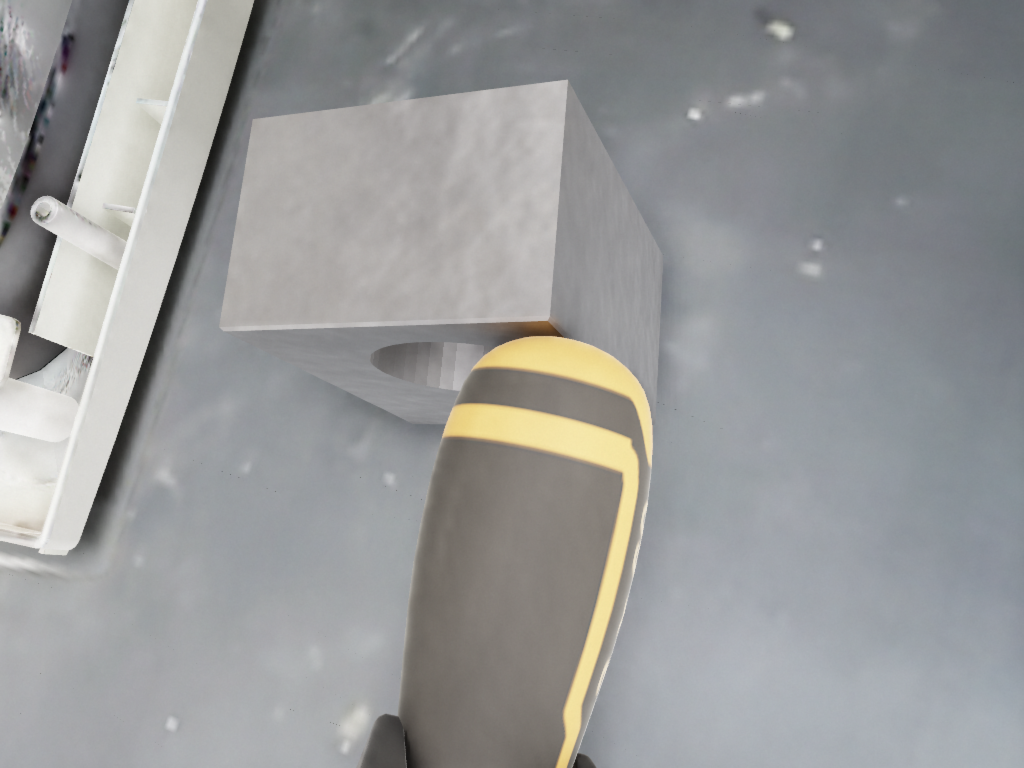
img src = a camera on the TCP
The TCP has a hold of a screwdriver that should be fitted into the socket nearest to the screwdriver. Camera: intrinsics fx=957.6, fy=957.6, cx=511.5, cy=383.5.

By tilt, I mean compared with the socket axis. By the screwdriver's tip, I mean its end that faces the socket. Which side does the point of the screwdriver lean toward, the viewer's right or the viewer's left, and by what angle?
The viewer's right, 9°
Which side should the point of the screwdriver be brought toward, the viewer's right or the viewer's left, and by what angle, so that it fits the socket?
The viewer's left, 9°
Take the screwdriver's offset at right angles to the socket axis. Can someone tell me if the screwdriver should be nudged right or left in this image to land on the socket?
It should be nudged left.
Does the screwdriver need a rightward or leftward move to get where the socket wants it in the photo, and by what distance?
Leftward, 17 mm
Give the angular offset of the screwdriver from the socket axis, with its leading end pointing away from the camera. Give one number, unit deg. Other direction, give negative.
-2
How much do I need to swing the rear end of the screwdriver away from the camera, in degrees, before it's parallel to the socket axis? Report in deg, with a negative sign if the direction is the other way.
-2
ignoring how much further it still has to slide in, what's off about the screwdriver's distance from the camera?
it's too close
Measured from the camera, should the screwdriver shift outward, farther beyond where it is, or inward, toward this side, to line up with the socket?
Outward
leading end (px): (570, 344)
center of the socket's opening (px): (465, 369)
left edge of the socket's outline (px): (369, 361)
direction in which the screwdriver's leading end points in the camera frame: [0.23, -0.95, 0.19]
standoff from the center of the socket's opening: 1 mm
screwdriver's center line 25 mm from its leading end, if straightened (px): (559, 506)
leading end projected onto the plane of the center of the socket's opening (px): (570, 340)
